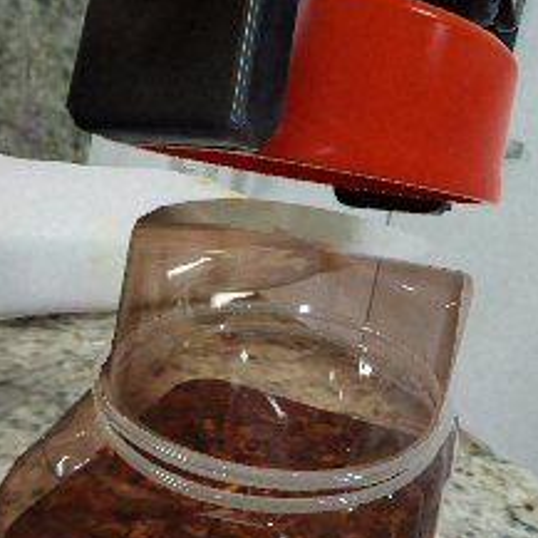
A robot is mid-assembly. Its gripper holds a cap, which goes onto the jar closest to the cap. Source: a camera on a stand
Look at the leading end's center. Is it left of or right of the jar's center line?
Left
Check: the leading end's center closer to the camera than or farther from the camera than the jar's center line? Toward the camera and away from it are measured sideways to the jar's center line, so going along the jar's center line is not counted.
Closer
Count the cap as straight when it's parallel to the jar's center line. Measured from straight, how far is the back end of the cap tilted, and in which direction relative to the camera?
15°, away from the camera
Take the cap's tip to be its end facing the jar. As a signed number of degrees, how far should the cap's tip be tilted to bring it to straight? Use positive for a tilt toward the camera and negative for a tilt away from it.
-15°
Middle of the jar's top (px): (312,247)
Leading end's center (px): (309,178)
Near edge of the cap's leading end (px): (308,164)
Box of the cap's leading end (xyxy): [99, 137, 497, 211]
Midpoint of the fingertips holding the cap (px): (306,210)
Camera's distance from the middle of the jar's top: 11.0 cm
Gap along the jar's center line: 11 mm
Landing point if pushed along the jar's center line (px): (295,249)
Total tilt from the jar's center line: 15 degrees
